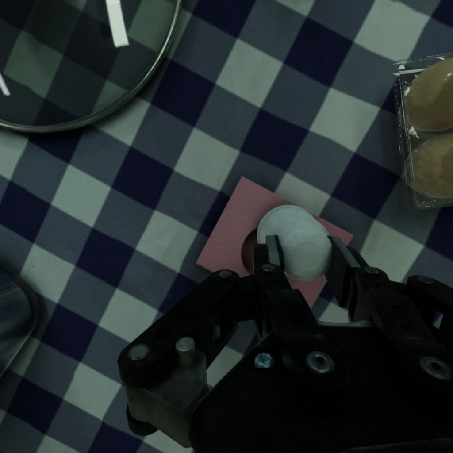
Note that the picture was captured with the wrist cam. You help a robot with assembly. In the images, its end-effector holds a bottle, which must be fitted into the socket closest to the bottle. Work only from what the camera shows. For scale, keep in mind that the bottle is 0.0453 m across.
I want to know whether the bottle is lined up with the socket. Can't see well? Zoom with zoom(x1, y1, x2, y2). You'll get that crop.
zoom(220, 130, 410, 320)
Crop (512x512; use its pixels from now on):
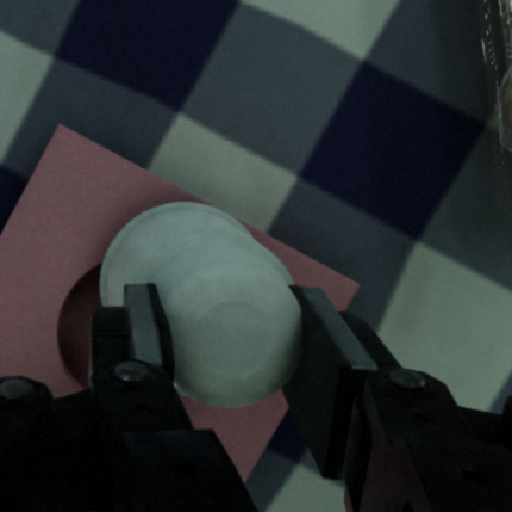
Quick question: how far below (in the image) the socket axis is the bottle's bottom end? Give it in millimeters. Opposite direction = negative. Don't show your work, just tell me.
-15.3
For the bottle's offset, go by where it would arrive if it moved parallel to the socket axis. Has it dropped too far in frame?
No
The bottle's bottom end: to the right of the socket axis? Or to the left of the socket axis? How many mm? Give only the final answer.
11.0 mm right
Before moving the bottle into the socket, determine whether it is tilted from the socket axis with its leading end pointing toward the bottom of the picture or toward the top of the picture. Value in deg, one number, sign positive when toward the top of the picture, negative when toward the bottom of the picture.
2
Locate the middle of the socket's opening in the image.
x=140, y=336
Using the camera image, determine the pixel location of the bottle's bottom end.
x=181, y=284
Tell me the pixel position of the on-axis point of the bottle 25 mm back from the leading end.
x=195, y=298
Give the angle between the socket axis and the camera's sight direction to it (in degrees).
11
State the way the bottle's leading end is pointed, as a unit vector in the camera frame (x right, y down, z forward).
[0.07, -0.12, 0.99]
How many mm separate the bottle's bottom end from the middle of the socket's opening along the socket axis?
Can't tell exactly from nearly end-on: roughly 0 to 14 mm. A side view would settle it.
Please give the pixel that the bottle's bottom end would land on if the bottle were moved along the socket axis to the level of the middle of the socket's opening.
x=180, y=282
